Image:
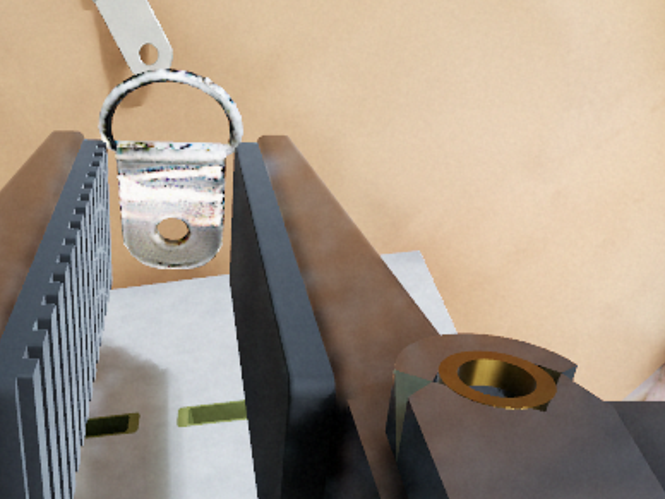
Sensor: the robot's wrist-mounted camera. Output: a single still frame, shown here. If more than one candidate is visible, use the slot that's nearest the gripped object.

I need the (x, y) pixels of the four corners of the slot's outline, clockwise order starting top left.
(188, 408), (286, 396), (288, 412), (187, 424)
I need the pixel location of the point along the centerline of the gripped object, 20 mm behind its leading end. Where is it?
(171, 146)
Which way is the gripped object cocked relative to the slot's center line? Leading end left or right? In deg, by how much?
8° left
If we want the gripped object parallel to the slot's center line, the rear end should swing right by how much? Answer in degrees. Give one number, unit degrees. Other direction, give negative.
-8
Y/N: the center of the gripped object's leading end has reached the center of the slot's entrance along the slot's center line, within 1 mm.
no
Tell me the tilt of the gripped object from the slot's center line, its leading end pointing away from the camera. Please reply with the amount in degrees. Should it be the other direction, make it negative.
+13
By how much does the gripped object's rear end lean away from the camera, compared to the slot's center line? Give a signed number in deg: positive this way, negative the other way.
-13
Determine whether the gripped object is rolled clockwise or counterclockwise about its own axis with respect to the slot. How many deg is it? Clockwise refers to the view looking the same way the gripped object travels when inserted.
2° clockwise
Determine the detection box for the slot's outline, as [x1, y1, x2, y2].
[187, 396, 288, 424]
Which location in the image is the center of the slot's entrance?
(237, 410)
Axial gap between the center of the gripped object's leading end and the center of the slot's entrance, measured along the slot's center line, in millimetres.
26.9 mm
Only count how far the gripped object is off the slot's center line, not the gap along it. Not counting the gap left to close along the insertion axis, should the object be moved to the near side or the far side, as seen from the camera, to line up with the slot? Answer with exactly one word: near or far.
near
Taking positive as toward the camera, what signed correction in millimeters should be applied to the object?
+1.0 mm
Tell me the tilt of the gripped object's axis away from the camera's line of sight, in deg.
51
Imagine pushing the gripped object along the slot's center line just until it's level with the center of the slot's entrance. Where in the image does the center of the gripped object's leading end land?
(202, 413)
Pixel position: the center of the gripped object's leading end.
(173, 267)
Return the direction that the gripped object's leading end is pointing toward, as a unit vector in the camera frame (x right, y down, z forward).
[-0.03, 0.71, 0.70]
